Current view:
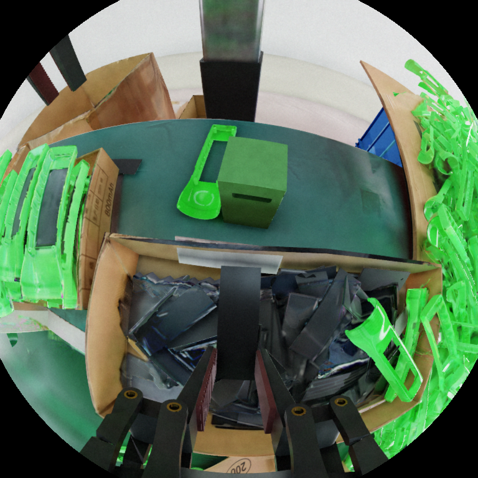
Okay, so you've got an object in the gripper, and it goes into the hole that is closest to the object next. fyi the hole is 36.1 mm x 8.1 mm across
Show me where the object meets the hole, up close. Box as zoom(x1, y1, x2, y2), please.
zoom(120, 150, 390, 420)
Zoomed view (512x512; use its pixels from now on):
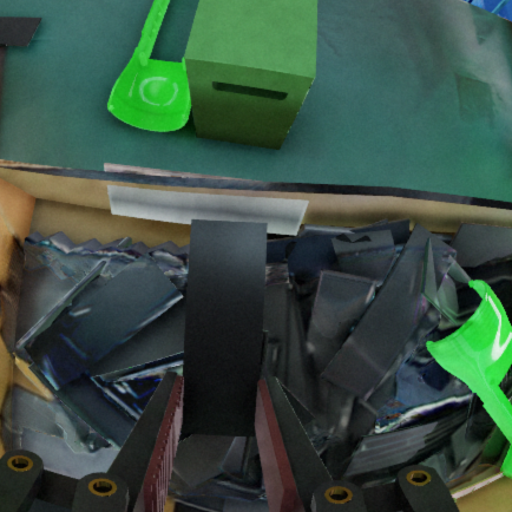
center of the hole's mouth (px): [249, 90]
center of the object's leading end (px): [229, 221]
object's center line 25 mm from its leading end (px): [226, 282]
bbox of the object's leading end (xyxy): [191, 219, 267, 223]
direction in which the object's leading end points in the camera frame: [0.05, -0.96, 0.27]
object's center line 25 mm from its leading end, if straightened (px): [219, 281]
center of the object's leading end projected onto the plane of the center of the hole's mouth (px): [249, 87]

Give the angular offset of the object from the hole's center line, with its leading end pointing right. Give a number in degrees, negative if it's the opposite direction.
-6

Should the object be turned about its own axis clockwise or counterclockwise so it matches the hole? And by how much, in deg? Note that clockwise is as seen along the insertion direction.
2 degrees clockwise
